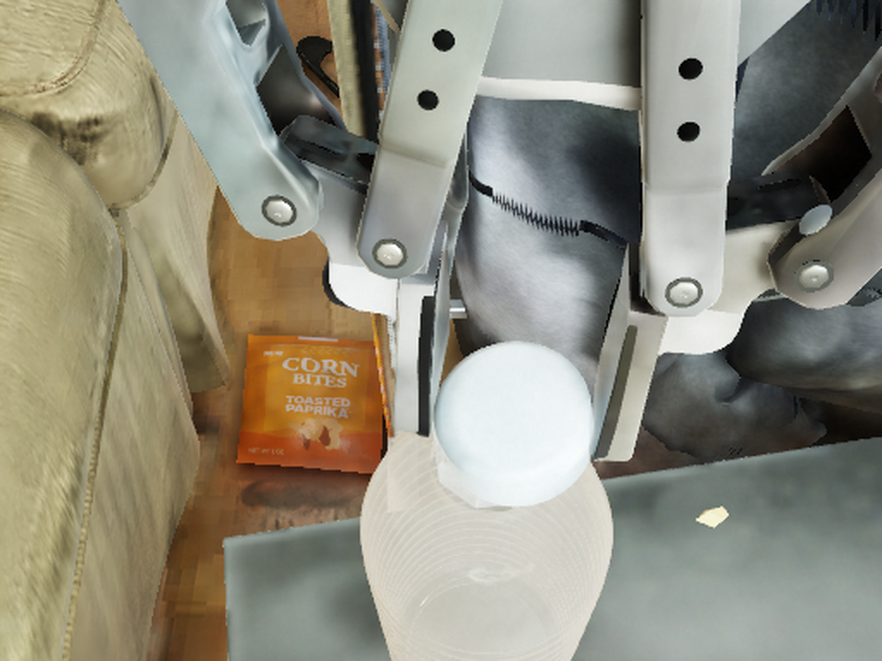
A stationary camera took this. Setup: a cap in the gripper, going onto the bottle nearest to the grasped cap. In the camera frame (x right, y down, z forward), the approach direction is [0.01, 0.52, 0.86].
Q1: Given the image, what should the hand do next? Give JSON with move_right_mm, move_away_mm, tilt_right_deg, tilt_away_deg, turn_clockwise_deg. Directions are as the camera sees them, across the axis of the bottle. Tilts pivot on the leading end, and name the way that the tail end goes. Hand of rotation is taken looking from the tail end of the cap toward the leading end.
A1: {"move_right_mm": -5.5, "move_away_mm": 1.5, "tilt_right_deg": 11, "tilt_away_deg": 0, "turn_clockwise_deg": 0}
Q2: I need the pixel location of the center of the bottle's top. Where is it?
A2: (491, 436)
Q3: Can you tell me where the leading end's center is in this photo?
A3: (518, 436)
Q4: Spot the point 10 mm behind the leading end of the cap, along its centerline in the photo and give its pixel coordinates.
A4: (511, 413)
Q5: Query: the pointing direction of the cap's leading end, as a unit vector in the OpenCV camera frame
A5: [0.20, 0.53, 0.82]
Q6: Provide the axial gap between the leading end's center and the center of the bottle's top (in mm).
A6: 4.9
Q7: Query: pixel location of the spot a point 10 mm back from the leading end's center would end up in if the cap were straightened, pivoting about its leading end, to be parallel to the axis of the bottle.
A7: (522, 414)
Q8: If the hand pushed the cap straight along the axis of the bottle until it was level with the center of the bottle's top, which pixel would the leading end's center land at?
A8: (517, 446)
